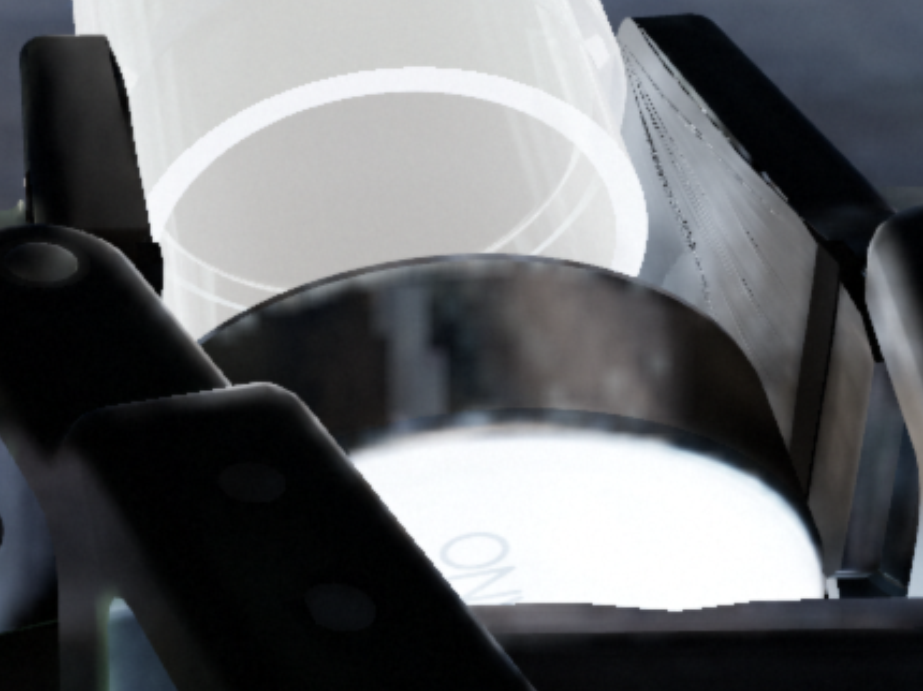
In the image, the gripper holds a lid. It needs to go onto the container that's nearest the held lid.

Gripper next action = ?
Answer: Tilt the lid's tail end 4° nearer to the camera, pivoting on its leading end. Shift the lid 2.6 mm nearer to the camera. Then slide it straight on.
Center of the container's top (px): (383, 262)
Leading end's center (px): (432, 459)
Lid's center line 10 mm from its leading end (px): (461, 587)
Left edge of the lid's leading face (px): (120, 509)
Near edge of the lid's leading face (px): (385, 258)
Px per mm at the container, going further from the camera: 9.3
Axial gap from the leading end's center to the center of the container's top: 16.5 mm
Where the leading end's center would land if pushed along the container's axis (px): (391, 285)
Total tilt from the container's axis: 4°
